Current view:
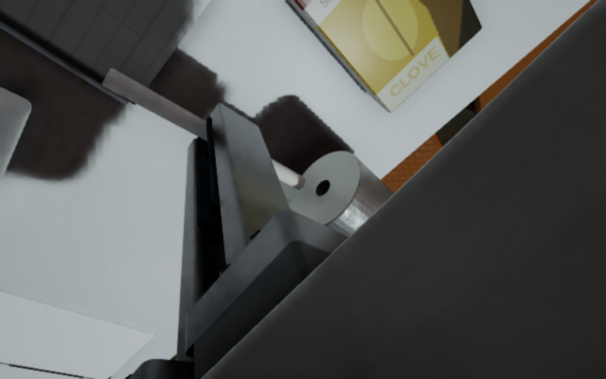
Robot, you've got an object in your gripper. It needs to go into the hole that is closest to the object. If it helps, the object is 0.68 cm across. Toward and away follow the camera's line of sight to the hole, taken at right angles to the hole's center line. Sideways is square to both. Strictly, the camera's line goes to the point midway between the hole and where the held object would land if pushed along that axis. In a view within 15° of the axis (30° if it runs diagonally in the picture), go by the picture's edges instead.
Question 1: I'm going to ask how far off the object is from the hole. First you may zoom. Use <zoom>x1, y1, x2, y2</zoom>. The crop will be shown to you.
<zoom>260, 140, 360, 240</zoom>
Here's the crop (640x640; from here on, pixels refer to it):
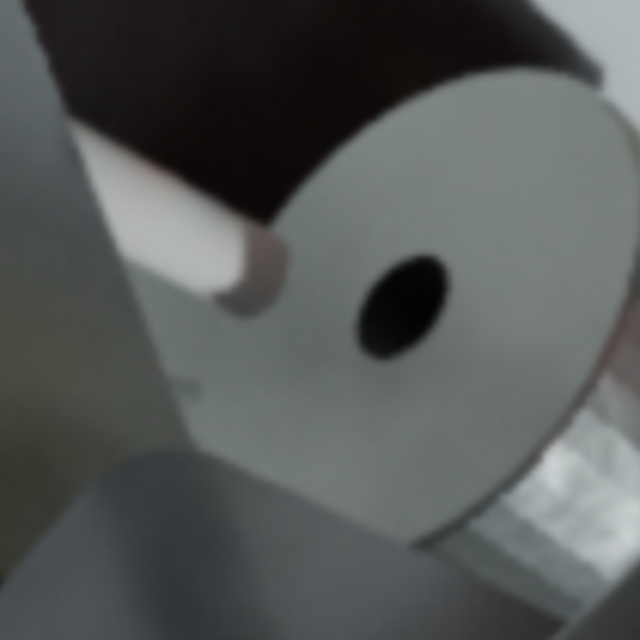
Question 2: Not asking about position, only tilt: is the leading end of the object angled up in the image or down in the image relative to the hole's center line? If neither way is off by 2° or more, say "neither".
up
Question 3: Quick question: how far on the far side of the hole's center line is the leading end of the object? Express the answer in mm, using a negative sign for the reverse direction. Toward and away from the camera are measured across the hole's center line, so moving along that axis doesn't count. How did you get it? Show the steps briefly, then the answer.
Leading end at x=263, y=279, hole at x=402, y=306
Gap along the axis ≈ 5.0 mm
Pushed straight in, it lands at x=306, y=311
Its miss has a component of 73.2 px away from the camera
Scale that way ≈ 7.91 px/mm
Offset = 73.2 / 7.91 = 9.3 mm
Answer: 9.3
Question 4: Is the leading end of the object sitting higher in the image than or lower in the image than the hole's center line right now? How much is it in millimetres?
4.6 mm lower
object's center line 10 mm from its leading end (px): x=162, y=223
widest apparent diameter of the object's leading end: 90 px
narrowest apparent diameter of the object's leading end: 48 px
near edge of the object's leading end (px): x=283, y=294
